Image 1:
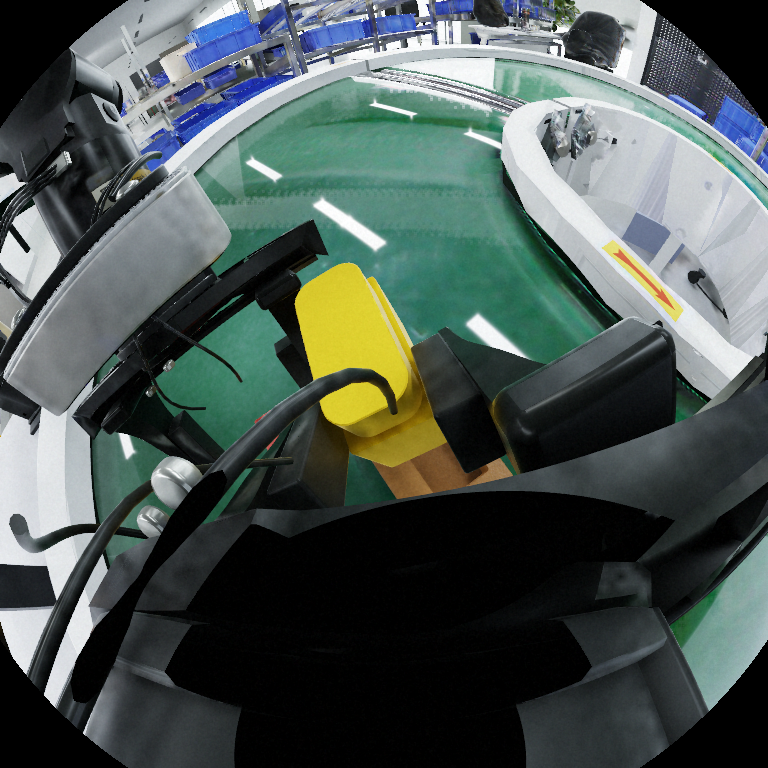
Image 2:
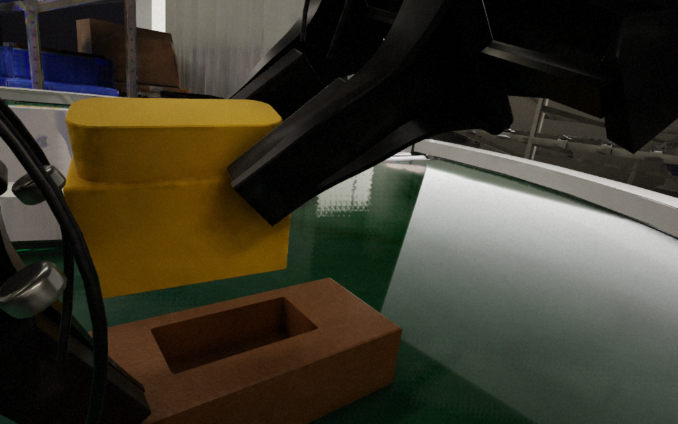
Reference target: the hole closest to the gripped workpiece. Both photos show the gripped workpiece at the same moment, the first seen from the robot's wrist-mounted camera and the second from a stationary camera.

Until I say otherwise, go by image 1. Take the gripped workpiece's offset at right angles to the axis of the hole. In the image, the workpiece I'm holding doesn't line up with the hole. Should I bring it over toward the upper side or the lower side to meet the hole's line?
lower
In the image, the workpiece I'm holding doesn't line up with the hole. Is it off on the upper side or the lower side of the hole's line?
upper
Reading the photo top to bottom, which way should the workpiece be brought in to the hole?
Toward the bottom
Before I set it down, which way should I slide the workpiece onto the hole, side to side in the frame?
Right
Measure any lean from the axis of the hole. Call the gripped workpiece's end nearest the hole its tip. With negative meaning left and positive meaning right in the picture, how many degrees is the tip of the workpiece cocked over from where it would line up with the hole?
13.4°
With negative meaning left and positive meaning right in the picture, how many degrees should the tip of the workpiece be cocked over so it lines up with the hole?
-13.4°
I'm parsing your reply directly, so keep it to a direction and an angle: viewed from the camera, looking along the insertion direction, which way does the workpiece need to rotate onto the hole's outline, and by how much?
counterclockwise 12.1°
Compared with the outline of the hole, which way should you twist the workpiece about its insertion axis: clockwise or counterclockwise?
Twist it counterclockwise.
